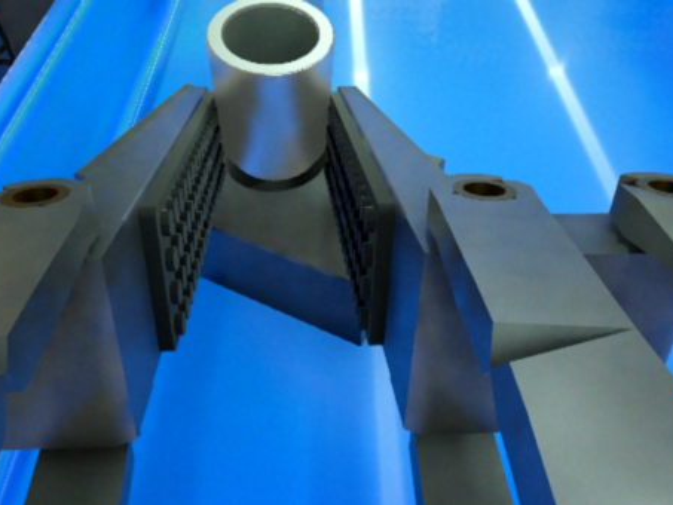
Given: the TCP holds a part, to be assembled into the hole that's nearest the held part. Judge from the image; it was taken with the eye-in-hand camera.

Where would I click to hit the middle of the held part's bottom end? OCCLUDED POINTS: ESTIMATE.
[274, 148]

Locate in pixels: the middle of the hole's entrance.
[275, 157]

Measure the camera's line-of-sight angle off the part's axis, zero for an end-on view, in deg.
45°

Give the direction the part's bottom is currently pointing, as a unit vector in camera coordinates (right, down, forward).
[-0.03, 0.51, 0.86]

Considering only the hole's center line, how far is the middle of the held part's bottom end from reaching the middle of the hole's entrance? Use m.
0.0118 m

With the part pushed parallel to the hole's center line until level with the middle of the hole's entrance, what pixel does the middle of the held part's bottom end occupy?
[278, 185]

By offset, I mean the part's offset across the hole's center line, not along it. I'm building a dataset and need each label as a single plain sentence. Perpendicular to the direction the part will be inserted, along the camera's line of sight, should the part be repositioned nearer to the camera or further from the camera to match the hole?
It should be repositioned further from the camera.

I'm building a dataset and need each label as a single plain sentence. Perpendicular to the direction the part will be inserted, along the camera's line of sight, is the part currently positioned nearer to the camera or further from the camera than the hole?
It is positioned nearer to the camera.

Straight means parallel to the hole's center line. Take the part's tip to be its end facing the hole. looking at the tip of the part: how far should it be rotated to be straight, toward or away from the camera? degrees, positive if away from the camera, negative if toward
-9°

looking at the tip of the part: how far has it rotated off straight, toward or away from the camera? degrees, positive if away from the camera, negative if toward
+9°

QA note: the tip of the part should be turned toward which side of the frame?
Right
